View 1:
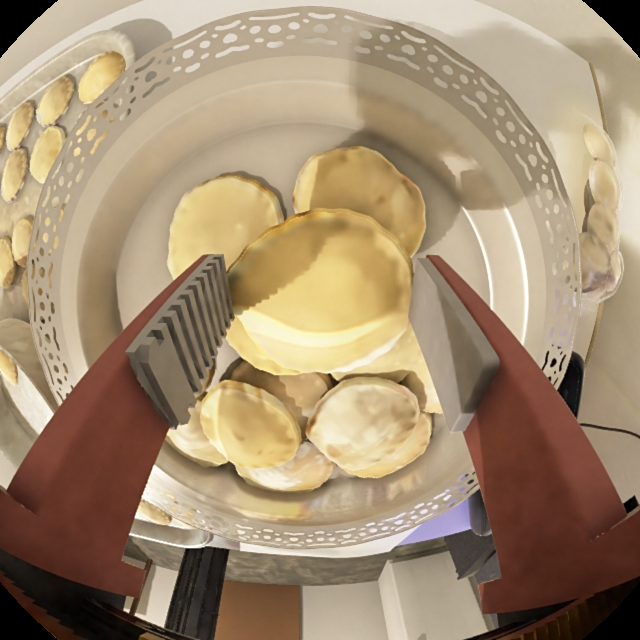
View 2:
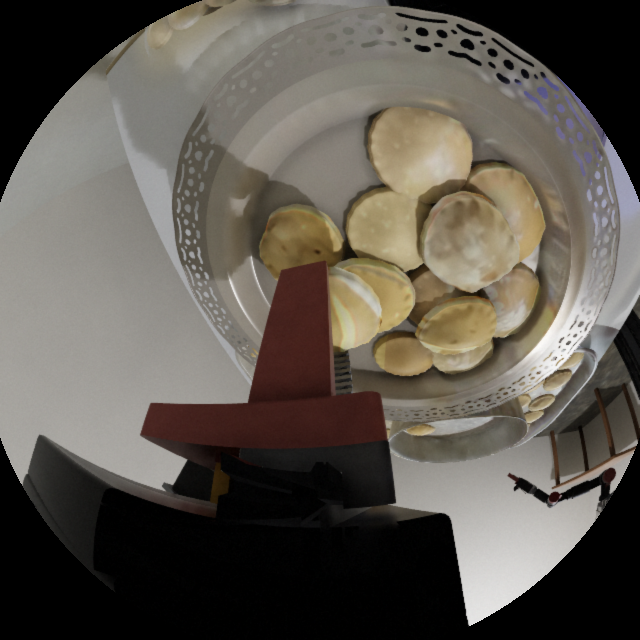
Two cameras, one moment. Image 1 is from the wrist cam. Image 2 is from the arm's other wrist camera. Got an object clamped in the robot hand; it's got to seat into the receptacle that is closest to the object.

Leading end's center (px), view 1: (319, 298)
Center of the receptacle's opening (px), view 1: (300, 342)
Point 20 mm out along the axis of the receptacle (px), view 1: (298, 367)
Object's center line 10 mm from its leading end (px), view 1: (317, 310)
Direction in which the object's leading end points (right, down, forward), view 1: [0.03, -0.39, 0.92]
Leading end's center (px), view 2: (332, 315)
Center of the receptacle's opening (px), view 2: (380, 300)
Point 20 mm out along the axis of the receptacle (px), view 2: (377, 325)
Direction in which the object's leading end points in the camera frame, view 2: [0.18, -0.72, 0.67]
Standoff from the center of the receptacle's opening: 20 mm
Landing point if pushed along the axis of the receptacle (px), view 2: (340, 291)
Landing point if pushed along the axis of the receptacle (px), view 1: (317, 284)

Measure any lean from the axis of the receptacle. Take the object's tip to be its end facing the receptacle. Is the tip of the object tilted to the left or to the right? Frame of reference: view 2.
The tip is tilted to the left.

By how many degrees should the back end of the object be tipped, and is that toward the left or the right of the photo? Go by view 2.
6°, toward the left.

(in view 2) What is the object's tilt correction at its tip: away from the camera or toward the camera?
The tip needs 2° away from the camera.

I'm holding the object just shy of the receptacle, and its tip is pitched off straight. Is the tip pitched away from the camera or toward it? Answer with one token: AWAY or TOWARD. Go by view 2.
TOWARD

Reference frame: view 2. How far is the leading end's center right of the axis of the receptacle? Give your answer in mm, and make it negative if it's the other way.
-23

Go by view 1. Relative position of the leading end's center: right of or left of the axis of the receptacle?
Right

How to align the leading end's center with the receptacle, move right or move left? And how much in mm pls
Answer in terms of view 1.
Left, 6 mm

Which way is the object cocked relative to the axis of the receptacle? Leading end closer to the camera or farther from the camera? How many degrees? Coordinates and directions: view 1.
Closer, 5°
